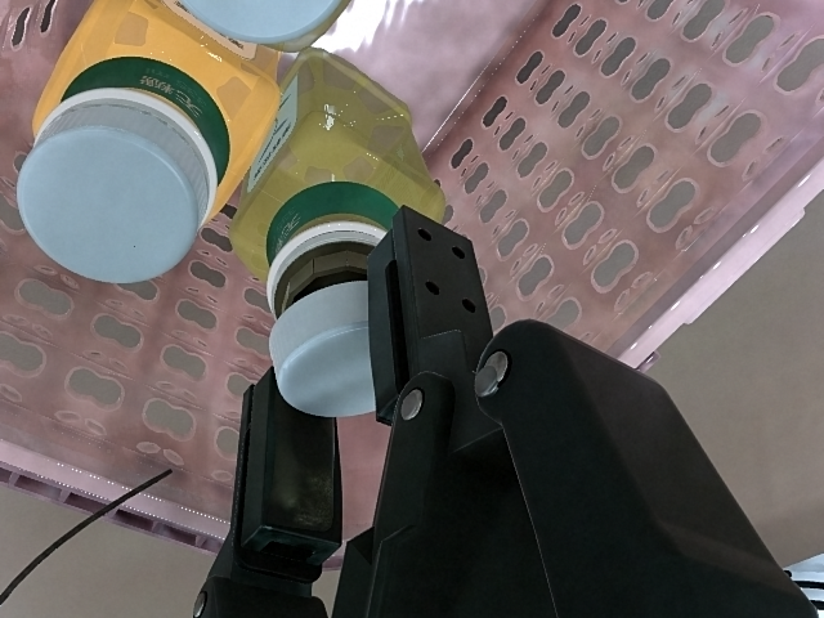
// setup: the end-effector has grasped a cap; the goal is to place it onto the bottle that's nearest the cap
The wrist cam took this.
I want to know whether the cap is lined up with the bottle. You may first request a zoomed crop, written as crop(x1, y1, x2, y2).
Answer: crop(250, 220, 500, 470)
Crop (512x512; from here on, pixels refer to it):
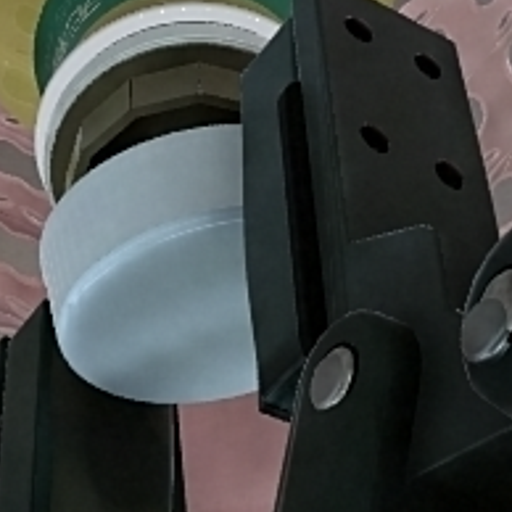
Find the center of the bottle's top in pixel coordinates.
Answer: (198, 209)
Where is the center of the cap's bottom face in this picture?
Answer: (202, 231)
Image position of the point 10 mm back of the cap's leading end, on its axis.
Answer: (219, 299)
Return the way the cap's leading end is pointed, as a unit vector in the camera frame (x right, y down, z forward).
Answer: [-0.25, -0.76, 0.60]
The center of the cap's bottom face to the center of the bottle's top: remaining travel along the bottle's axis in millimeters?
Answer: 9 mm
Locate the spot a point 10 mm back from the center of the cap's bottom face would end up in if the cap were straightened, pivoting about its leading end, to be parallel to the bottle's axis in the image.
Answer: (207, 281)
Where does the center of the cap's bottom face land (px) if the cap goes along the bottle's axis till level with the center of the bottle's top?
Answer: (198, 191)
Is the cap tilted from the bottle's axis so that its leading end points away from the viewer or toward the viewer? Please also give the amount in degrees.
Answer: 18.6° toward
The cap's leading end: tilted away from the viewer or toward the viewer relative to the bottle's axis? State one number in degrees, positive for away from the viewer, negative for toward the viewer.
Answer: -18.6
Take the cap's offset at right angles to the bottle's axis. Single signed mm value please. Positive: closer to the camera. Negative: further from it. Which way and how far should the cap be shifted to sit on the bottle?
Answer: -3
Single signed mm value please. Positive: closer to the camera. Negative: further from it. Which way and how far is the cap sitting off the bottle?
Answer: 3
